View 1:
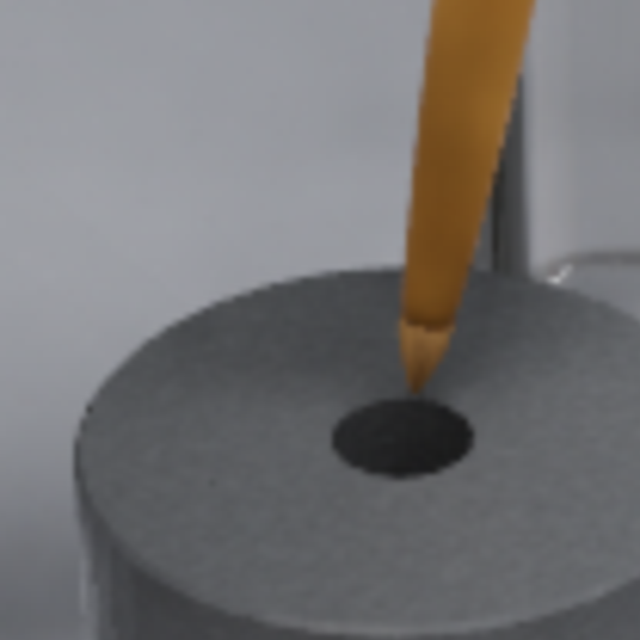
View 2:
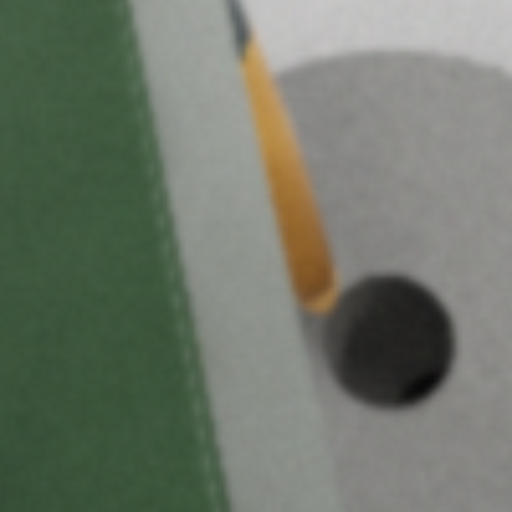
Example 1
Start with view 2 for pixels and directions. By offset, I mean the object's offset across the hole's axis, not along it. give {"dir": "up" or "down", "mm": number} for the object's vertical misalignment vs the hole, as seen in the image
{"dir": "up", "mm": 2.4}
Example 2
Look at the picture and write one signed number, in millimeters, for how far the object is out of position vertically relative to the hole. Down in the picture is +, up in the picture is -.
-2.4 mm
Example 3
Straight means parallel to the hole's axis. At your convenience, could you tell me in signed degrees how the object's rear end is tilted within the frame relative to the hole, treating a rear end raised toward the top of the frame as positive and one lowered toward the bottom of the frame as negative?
+11.2°
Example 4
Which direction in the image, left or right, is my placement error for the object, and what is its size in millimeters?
Left, 4.4 mm
